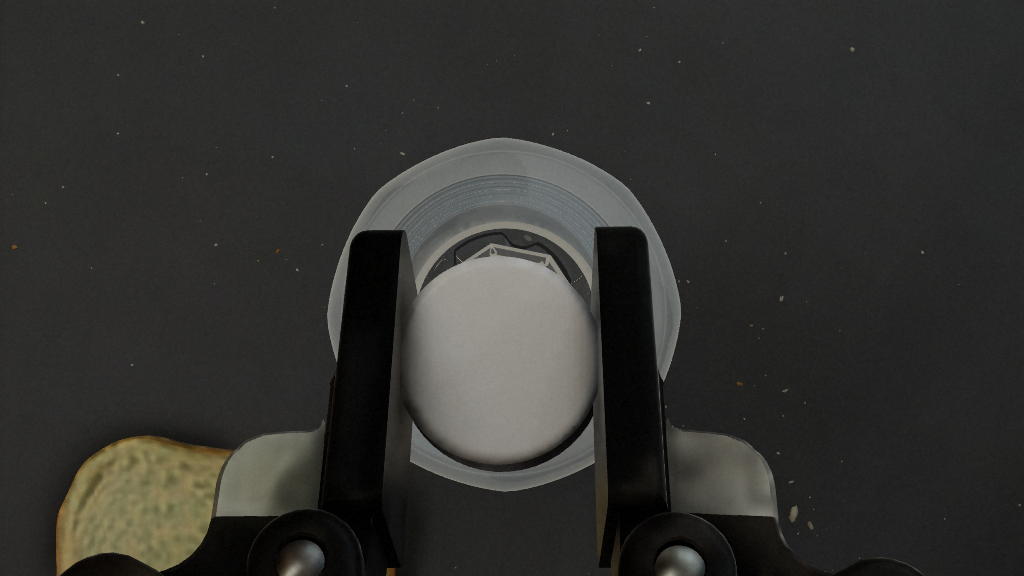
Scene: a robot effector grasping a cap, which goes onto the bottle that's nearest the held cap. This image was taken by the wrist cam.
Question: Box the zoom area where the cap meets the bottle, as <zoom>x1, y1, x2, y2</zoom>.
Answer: <zoom>340, 146, 770, 576</zoom>
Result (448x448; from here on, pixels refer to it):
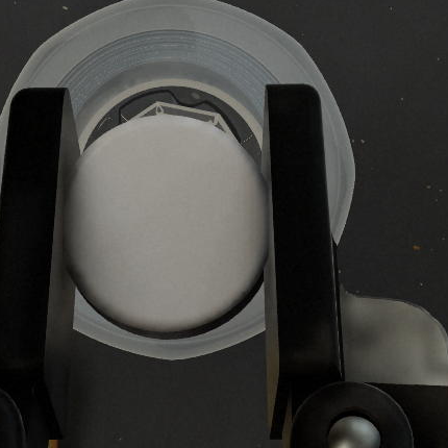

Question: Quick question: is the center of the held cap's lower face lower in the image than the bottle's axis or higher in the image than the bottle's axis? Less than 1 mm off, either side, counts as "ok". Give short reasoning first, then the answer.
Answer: Leading end at [168, 232], bottle at [173, 182]
Gap along the axis ≈ 3.0 mm
Pushed straight on, it lands at [168, 230]
Its miss has a component of 48.6 px down in the image
Scale that way ≈ 7.58 px/mm
Offset = 48.6 / 7.58 = 6.4 mm
=> Lower

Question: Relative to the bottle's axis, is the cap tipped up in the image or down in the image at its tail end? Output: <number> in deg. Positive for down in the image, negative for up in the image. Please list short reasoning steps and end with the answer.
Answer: Leading end at [168, 232]
10 mm back along its center line: [166, 225]
If it were straight, that would be at [168, 237]
The difference has a component of 11.6 px up in the image
At about 8.25 px/mm, that's 11.6 / 8.25 = 1.4 mm
Its tail end leans asin(1.4 / 10) = 8° that way, so its leading end points down in the image
=> -8

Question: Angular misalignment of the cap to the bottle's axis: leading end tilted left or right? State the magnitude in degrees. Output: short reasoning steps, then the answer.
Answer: Leading end at [168, 232]
10 mm back along its center line: [166, 225]
If it were straight, that would be at [168, 237]
The difference has a component of 2.6 px left
At about 8.25 px/mm, that's 2.6 / 8.25 = 0.3 mm
Its tail end leans asin(0.3 / 10) = 2° that way, so its leading end points right
=> 2 deg right
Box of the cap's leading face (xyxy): [62, 127, 274, 339]
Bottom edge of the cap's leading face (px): [168, 339]
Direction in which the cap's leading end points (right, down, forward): [0.02, 0.15, 0.99]
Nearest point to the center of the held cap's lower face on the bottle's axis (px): [173, 182]
